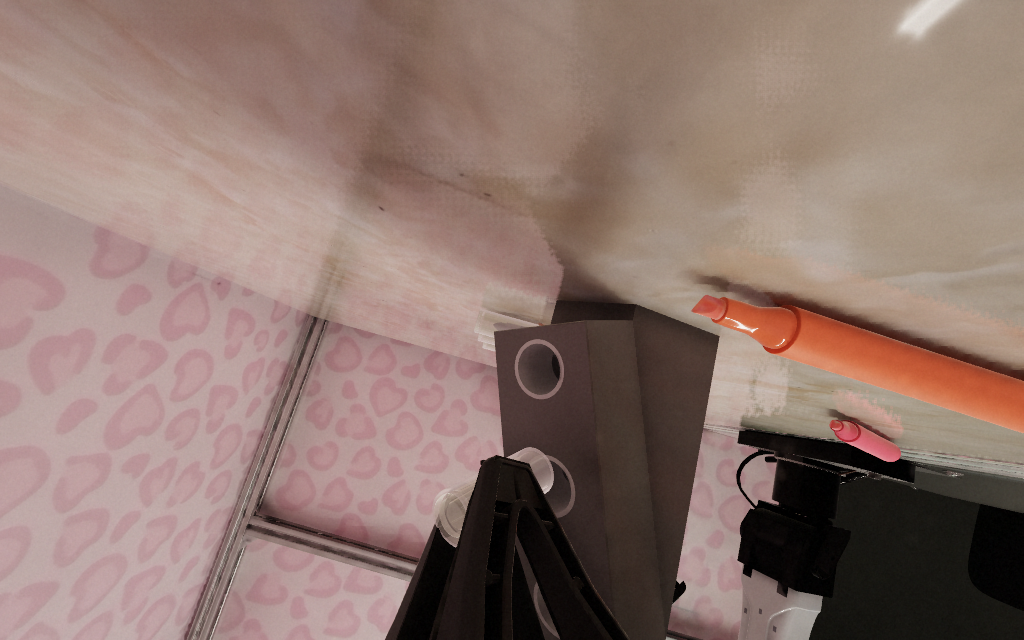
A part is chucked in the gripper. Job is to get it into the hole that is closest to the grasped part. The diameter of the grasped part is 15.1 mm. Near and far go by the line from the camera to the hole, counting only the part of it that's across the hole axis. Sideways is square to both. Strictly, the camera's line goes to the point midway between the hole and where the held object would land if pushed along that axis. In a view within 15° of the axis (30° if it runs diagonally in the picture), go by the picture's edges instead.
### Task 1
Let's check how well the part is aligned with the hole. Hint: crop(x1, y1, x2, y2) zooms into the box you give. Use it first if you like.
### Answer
crop(420, 320, 600, 500)
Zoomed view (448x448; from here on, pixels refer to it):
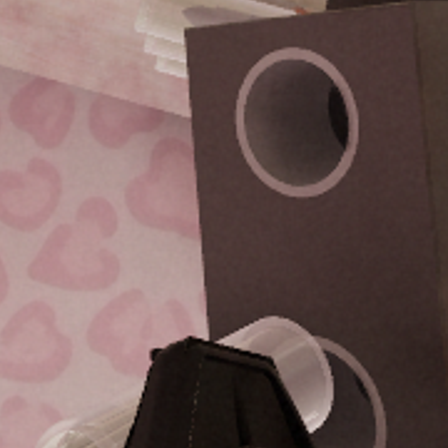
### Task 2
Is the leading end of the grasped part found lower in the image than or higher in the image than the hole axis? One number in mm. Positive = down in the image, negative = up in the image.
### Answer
-6.2
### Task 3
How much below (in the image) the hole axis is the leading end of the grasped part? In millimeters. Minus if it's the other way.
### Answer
-6.2
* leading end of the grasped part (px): x=284, y=374
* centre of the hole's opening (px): x=319, y=413
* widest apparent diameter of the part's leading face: 123 px
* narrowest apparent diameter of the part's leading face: 87 px
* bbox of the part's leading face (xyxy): [238, 316, 333, 434]
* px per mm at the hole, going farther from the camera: 5.8
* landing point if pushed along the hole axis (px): x=310, y=362
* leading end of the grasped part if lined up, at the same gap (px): x=294, y=427
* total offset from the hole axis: 6.7 mm
